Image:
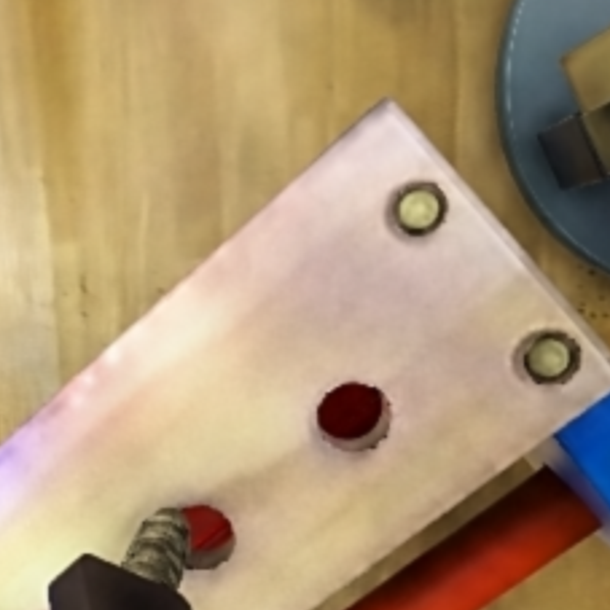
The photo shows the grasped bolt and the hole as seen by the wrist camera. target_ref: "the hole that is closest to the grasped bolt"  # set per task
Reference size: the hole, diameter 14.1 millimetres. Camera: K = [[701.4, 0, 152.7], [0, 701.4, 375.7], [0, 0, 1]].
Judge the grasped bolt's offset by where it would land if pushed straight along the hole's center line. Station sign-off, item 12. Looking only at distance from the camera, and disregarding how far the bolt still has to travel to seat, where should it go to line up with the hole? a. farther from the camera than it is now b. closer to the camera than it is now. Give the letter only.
a

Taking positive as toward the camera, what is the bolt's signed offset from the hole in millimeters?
+1.4 mm

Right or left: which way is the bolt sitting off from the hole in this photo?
left

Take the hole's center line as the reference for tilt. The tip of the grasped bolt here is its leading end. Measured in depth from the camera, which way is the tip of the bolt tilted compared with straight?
Toward the camera
